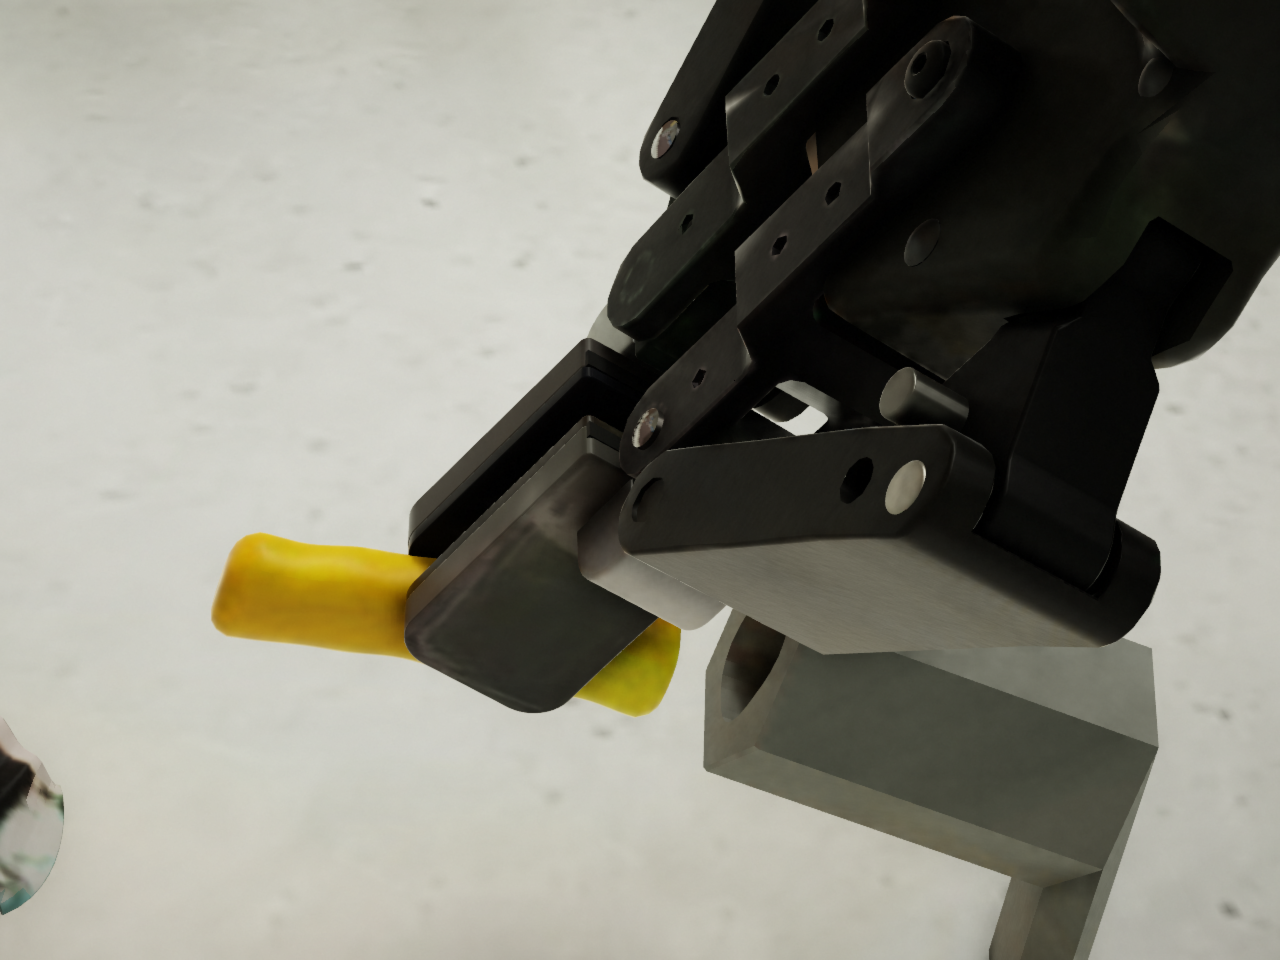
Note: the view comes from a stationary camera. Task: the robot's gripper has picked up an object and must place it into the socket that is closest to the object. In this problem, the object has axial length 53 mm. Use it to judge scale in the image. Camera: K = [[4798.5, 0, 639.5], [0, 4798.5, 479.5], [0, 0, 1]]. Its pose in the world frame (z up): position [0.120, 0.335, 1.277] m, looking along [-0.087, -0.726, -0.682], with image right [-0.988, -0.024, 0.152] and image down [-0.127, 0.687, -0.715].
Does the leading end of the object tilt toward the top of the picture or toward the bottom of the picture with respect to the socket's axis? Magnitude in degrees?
8 degrees up
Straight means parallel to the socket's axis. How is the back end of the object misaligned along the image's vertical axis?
Tilted down
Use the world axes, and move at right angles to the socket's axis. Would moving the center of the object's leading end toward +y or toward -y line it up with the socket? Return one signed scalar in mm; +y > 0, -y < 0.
-5
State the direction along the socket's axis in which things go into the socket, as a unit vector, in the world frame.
[-0.96, 0.00, -0.29]
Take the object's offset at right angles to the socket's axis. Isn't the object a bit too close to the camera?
Yes
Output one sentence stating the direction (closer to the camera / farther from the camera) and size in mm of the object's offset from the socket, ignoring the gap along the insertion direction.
The object is 2 mm closer to the camera.
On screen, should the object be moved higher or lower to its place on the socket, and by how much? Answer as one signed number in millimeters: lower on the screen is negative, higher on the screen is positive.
+5 mm
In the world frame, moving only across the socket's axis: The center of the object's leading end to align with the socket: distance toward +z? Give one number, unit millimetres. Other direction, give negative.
2
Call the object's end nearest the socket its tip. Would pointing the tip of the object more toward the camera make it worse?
Yes
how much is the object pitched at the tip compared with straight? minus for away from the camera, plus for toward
+5°
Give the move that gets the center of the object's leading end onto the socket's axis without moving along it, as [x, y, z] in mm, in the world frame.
[-0.7, -4.7, 2.5]
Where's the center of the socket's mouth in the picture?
(755, 647)
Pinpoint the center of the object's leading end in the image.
(673, 665)
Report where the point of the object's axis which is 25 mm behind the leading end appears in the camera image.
(462, 624)
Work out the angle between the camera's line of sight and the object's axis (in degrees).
78
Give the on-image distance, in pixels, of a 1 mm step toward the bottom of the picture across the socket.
8.6
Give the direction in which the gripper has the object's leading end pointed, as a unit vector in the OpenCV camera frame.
[0.96, 0.19, 0.20]
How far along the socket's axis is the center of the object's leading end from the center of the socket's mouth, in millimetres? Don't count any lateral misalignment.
9 mm
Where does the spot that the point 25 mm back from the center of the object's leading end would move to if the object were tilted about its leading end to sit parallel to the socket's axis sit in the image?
(474, 594)
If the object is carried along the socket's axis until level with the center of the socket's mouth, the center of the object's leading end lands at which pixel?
(745, 690)
